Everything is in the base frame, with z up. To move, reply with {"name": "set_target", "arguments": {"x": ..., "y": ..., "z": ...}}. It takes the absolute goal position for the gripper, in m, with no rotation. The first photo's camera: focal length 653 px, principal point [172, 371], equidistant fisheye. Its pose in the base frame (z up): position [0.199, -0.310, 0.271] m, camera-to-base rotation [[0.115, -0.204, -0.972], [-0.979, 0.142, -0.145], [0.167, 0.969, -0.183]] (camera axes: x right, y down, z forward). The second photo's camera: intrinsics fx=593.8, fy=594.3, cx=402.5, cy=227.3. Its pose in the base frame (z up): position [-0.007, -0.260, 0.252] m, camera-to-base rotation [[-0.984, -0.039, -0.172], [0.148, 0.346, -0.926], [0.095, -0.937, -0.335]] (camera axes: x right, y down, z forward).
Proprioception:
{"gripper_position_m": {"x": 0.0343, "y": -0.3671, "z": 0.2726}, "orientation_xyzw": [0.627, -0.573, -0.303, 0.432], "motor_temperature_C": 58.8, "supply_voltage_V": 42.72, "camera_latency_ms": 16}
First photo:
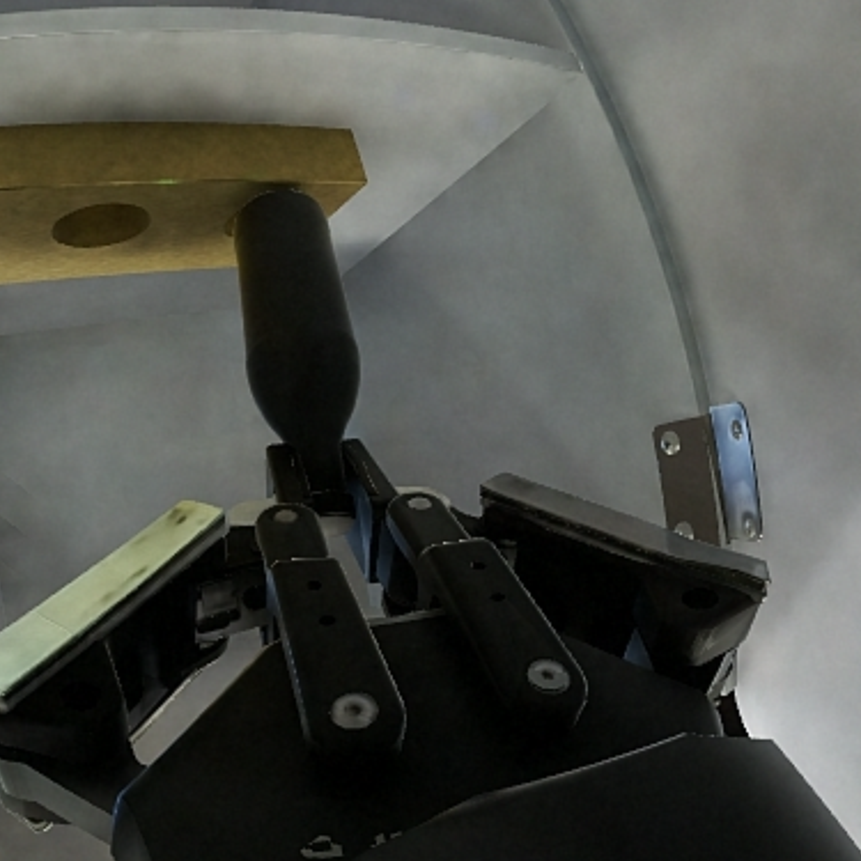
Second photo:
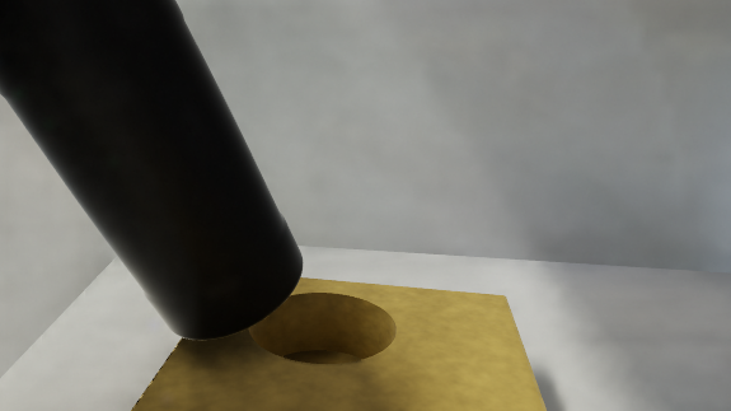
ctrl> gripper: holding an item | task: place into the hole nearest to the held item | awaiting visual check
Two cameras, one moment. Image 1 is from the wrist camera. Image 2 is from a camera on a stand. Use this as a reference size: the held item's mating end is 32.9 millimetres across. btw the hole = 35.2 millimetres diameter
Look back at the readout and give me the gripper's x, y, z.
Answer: {"x": 0.0343, "y": -0.3671, "z": 0.2726}
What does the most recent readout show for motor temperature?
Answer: 58.8 C
